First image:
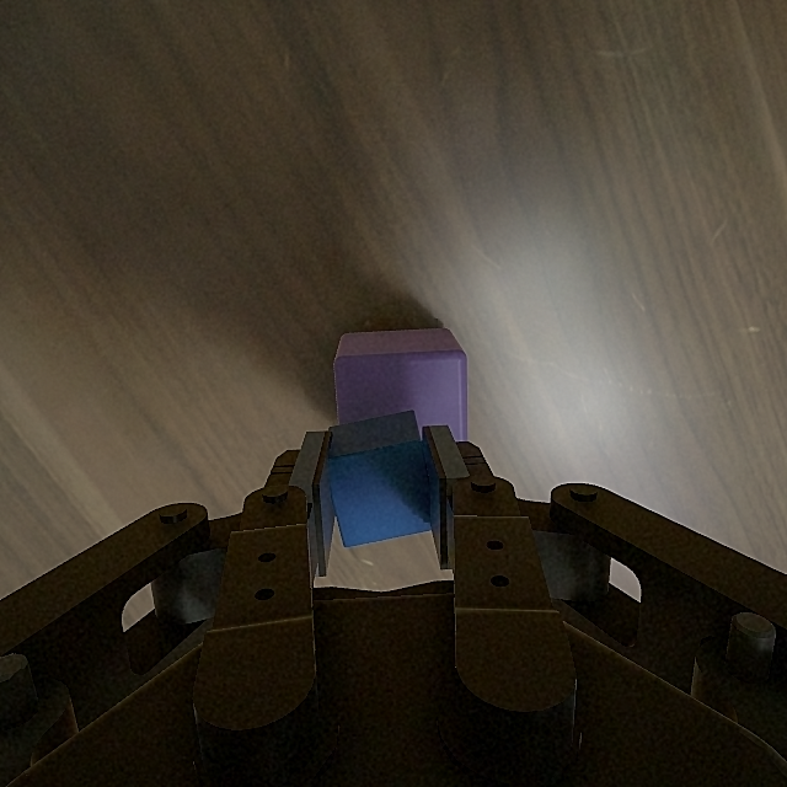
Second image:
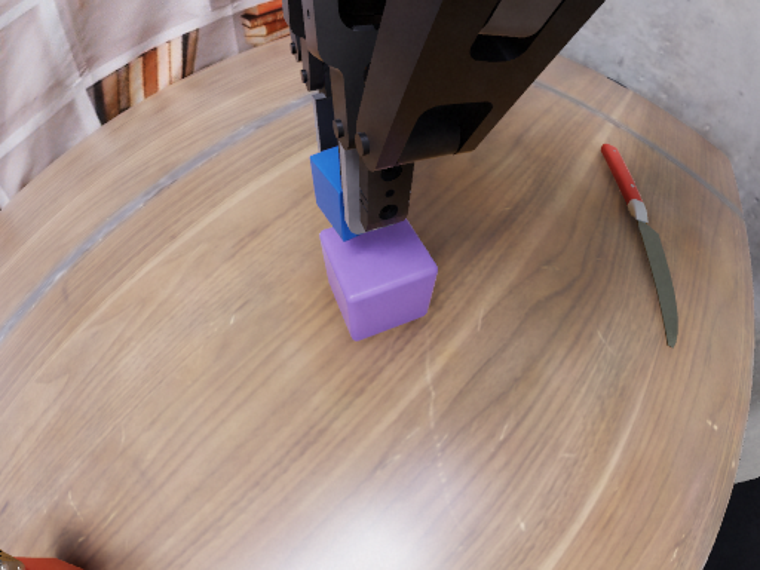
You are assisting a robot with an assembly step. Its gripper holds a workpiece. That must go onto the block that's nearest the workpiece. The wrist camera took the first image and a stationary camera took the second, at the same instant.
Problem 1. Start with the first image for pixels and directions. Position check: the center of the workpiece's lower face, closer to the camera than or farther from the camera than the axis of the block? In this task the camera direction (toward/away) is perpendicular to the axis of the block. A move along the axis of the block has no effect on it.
Farther
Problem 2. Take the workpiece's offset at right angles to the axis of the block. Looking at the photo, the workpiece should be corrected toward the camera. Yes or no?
Yes
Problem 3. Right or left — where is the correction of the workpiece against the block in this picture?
Right
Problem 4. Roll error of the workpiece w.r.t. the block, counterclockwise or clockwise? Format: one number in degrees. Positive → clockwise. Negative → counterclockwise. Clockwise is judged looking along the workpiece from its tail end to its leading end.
-9
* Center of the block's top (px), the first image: (403, 418)
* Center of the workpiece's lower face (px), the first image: (379, 457)
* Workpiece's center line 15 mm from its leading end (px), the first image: (380, 479)
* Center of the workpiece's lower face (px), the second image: (356, 210)
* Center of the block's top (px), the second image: (376, 247)
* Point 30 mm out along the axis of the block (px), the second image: (376, 195)
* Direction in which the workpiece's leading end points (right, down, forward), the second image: [-0.02, 0.55, 0.84]
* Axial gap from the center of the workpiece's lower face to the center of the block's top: 17 mm
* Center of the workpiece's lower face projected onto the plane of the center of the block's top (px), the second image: (358, 238)
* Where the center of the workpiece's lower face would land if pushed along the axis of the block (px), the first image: (379, 436)
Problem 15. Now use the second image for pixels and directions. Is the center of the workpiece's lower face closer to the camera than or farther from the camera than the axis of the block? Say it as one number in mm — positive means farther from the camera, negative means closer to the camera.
5
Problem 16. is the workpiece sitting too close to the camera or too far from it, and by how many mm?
too far from the camera, 5 mm
